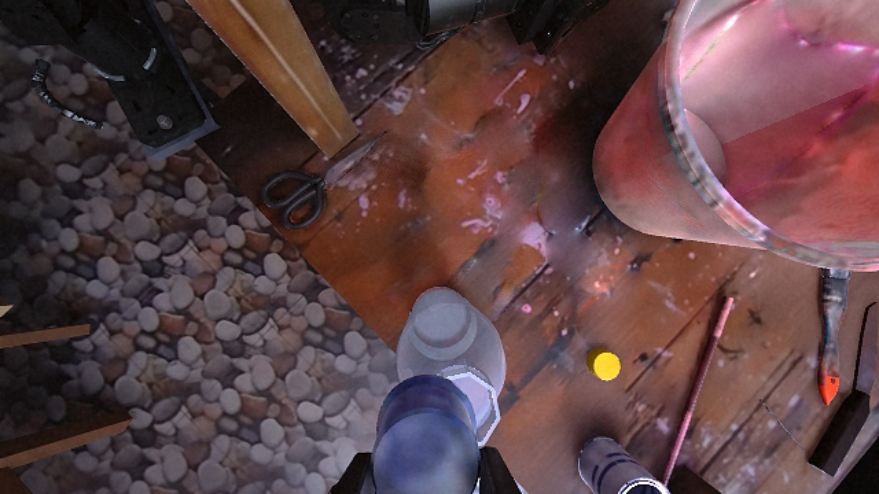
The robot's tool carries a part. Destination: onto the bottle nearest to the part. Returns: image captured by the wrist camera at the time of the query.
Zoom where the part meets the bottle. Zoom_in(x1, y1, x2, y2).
zoom_in(290, 224, 560, 494)
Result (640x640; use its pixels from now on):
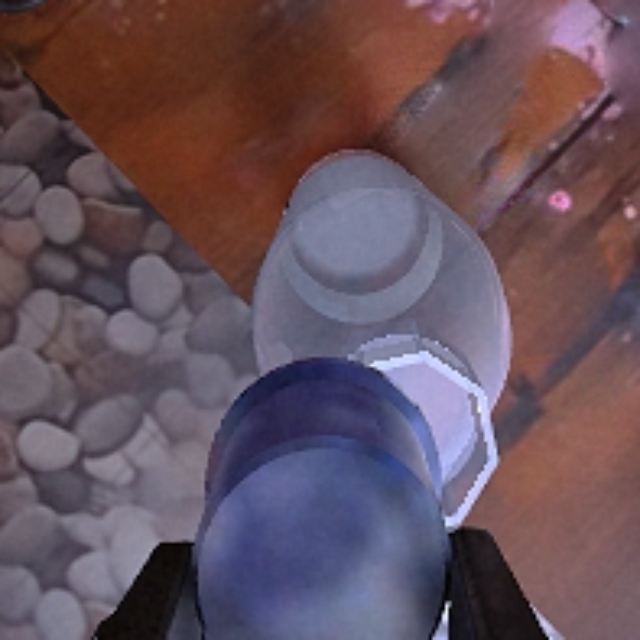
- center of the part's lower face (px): (323, 474)
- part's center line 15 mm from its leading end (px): (322, 545)
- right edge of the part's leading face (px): (438, 459)
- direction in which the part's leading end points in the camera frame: [-0.03, 0.04, 1.00]
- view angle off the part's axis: 29°
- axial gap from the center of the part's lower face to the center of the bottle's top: 4.6 mm
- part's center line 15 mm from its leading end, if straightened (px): (322, 541)
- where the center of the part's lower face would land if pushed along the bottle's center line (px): (324, 458)
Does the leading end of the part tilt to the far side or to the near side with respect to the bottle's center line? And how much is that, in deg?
2° to the near side
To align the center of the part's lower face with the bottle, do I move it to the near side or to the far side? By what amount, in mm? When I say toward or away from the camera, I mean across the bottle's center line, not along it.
0.3 mm to the near side
